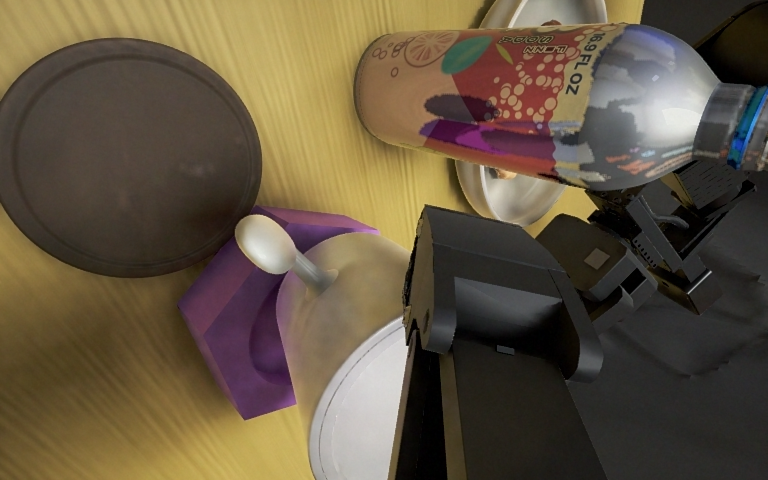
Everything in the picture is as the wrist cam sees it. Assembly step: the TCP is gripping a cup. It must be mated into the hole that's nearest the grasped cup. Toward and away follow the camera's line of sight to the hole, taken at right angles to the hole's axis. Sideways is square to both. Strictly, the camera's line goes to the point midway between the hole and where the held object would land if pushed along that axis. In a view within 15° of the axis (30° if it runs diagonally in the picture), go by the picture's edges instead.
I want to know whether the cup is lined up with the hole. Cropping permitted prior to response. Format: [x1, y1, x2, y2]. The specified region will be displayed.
[210, 80, 610, 480]
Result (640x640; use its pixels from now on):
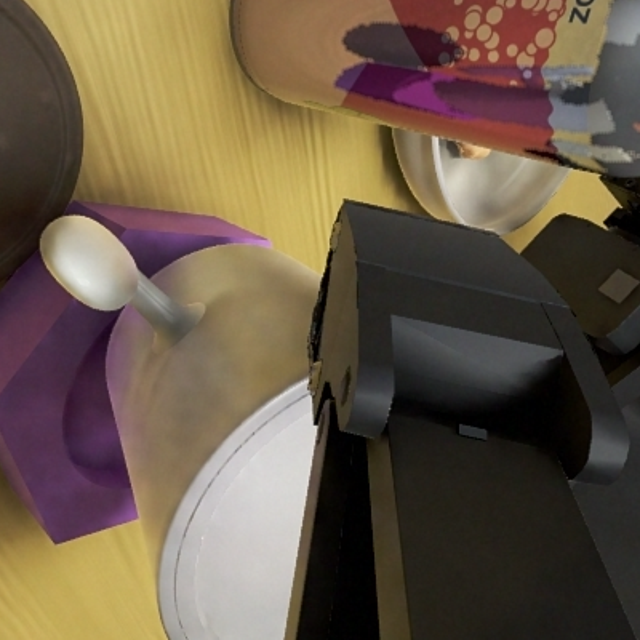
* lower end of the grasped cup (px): [223, 349]
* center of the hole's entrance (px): [170, 384]
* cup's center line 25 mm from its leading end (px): [249, 385]
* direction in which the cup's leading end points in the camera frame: [-0.39, -0.32, 0.87]
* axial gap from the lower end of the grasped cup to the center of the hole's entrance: 15.0 mm
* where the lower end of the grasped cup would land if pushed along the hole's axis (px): [196, 331]
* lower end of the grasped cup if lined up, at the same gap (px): [196, 404]
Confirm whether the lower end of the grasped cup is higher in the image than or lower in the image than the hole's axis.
higher
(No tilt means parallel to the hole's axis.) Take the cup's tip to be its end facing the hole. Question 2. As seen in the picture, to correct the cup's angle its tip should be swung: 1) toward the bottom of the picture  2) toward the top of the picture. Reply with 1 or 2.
1
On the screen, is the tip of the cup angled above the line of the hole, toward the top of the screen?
Yes
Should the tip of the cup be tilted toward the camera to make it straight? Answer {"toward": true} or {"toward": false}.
{"toward": true}
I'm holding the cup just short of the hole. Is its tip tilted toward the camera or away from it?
Away from the camera.
